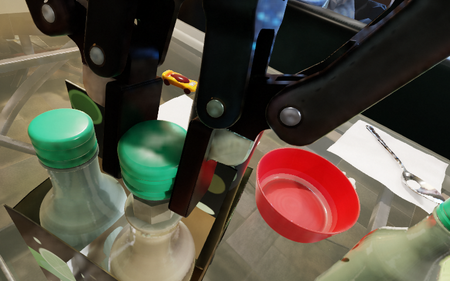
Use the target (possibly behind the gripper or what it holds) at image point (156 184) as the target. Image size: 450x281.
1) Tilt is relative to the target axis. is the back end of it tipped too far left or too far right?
left
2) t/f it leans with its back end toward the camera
true
